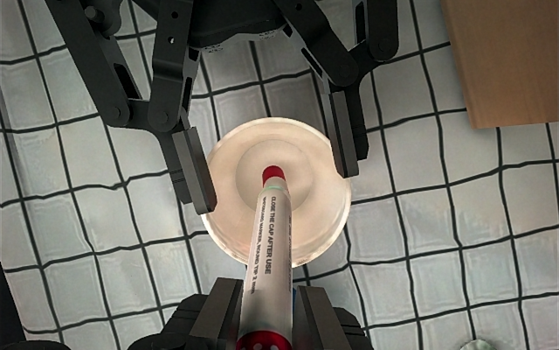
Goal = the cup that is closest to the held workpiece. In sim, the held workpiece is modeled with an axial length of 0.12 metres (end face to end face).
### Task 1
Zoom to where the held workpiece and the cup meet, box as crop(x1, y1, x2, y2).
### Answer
crop(130, 40, 420, 330)
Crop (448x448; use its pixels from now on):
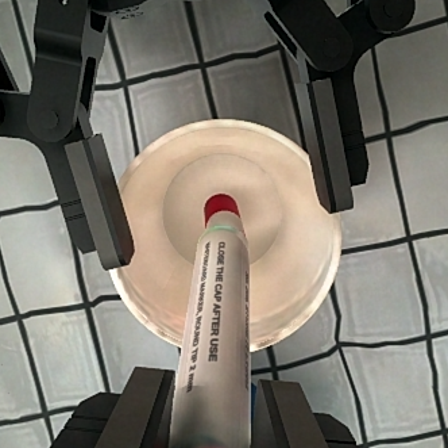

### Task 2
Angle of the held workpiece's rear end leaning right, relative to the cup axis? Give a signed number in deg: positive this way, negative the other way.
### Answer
-2

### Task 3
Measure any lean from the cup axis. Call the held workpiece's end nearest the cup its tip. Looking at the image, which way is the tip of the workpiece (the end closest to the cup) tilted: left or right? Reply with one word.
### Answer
right

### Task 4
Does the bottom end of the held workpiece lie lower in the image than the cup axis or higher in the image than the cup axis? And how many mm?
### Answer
4.7 mm higher

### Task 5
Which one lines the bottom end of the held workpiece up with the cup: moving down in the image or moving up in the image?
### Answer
Down
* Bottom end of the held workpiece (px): (224, 226)

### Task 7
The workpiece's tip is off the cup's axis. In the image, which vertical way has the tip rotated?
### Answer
Up

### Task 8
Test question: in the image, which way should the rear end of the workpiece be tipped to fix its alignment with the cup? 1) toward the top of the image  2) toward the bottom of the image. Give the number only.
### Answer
1
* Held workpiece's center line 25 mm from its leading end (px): (221, 268)
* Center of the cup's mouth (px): (223, 240)
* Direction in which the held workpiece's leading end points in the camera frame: [0.03, -0.43, 0.90]
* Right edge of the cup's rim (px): (334, 239)
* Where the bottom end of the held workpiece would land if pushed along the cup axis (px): (224, 225)
